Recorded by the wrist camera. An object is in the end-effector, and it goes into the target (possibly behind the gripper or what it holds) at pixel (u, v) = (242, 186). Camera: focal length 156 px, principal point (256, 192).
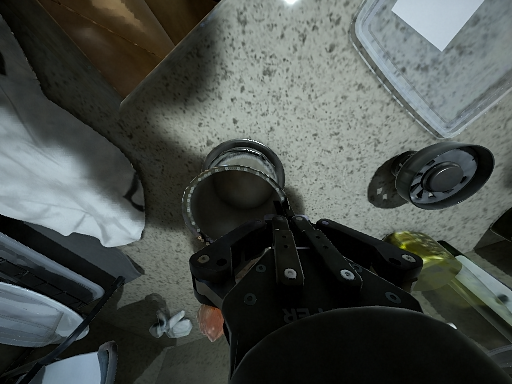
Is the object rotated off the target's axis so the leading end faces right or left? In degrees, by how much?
1 degree right

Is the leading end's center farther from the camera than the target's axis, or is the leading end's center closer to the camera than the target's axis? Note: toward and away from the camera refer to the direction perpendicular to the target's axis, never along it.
closer

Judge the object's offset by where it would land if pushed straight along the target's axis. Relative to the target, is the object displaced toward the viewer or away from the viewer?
Toward the viewer

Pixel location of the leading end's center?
(243, 183)

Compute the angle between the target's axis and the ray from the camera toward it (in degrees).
26

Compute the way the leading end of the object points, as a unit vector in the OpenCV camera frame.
[0.02, -0.46, 0.89]

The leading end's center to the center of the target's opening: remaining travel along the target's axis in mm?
Can't tell exactly at this size: probably 0 to 23 mm. A closer look would settle it.

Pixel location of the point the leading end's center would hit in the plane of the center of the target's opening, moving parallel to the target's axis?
(243, 181)

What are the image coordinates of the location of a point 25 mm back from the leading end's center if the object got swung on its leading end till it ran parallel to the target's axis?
(242, 191)

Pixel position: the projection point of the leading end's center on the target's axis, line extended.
(241, 188)
